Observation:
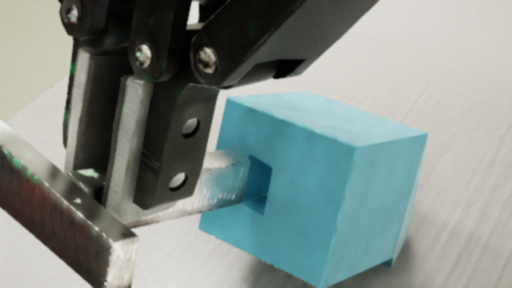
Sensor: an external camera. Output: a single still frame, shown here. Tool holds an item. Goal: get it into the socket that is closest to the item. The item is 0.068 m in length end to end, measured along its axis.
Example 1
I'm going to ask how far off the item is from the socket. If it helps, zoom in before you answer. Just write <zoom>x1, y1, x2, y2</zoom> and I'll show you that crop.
<zoom>150, 120, 290, 260</zoom>
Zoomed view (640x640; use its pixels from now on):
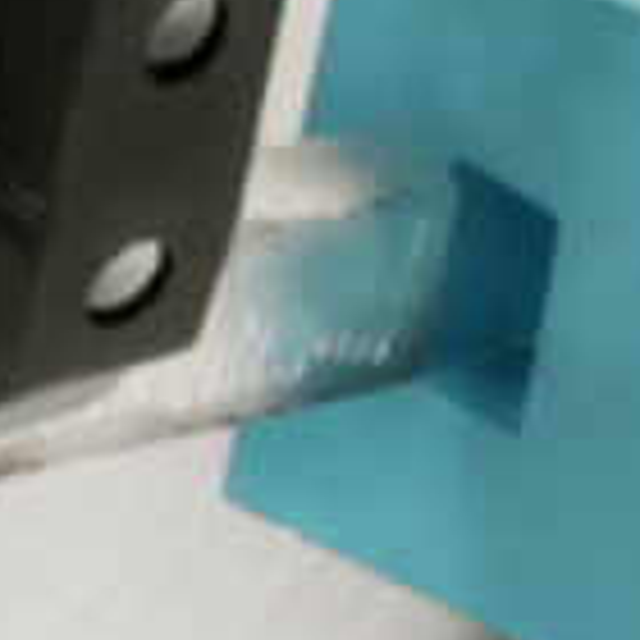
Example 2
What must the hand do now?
Tilt the item's tail end 6° towards the camera, pivoting on its leading end. Move the item 3.8 mm down in the image and 0.5 mm towards the camera. Then push it straight in.
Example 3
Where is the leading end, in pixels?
[401, 252]
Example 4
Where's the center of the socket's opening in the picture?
[485, 296]
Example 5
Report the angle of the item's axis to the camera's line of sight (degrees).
43
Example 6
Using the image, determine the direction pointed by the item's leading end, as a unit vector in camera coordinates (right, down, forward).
[0.65, -0.09, 0.75]
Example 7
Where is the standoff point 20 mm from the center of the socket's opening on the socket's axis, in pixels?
[295, 338]
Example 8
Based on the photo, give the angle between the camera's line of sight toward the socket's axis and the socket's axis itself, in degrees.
36
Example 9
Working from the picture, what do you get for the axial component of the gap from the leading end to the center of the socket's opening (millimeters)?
7.1
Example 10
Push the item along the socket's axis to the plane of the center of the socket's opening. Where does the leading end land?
[466, 239]
